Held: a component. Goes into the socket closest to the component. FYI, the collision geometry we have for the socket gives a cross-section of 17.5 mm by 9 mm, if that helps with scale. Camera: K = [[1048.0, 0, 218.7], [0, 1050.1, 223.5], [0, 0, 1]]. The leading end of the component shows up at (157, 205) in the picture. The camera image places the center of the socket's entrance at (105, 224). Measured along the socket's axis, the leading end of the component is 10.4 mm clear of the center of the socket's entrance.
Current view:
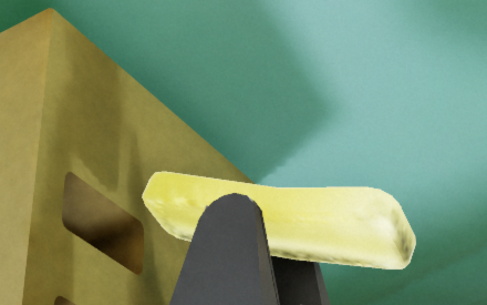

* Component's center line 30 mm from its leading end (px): (365, 231)
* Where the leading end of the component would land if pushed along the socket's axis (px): (96, 228)
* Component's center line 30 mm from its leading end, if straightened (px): (362, 128)
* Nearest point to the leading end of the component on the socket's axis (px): (166, 201)
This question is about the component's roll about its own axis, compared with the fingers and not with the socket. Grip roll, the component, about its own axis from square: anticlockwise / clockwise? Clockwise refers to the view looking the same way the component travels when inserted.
Clockwise
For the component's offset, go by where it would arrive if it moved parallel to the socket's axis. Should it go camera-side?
No.
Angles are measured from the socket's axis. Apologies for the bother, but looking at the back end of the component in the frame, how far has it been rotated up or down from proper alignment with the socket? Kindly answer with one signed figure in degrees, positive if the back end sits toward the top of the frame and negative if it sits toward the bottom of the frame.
-21.9°
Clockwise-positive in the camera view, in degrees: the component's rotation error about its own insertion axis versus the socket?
5.6°
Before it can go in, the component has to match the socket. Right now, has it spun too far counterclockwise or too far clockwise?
clockwise
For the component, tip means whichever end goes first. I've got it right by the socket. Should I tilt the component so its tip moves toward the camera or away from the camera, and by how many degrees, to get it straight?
Tip toward the camera, 8.8°
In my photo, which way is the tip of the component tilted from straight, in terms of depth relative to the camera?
Away from the camera
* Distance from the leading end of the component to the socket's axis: 2.4 mm
